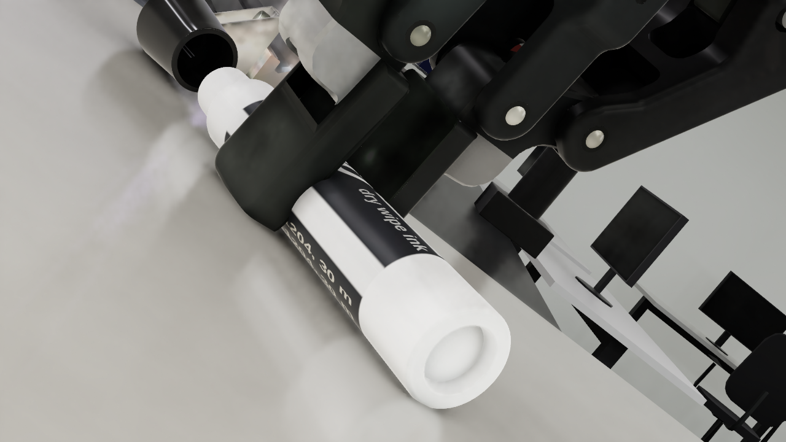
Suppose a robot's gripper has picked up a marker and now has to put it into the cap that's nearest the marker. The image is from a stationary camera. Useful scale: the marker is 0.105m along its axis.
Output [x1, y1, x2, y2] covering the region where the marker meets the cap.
[130, 0, 280, 150]
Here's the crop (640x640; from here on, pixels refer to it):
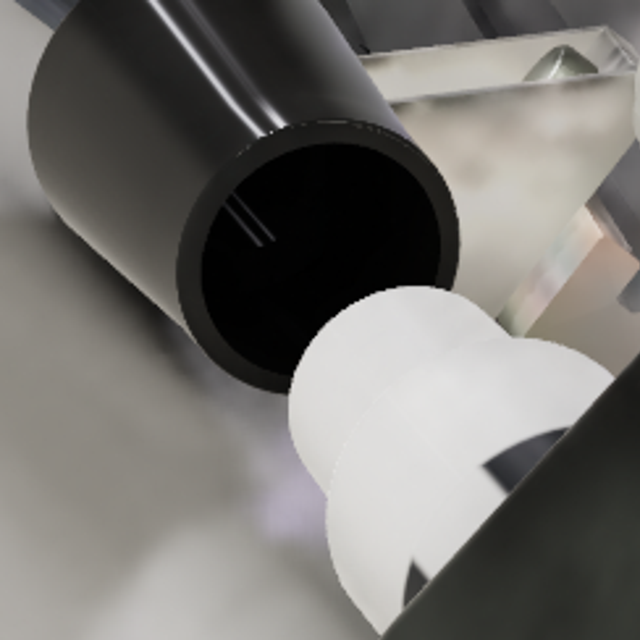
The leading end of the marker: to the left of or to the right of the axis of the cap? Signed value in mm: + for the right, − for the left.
-0.8
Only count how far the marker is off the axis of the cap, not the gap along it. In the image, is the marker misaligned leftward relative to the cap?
Yes
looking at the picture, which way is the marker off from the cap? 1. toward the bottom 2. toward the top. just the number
1
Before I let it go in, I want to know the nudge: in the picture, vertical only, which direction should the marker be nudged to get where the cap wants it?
Up
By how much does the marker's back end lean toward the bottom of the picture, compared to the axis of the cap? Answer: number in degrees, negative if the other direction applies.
0
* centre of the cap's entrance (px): [321, 261]
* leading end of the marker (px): [401, 396]
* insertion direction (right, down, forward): [-0.44, -0.47, 0.76]
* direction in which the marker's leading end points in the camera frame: [-0.45, -0.47, 0.76]
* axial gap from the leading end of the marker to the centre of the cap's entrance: 14.5 mm
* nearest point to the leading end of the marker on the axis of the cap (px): [415, 369]
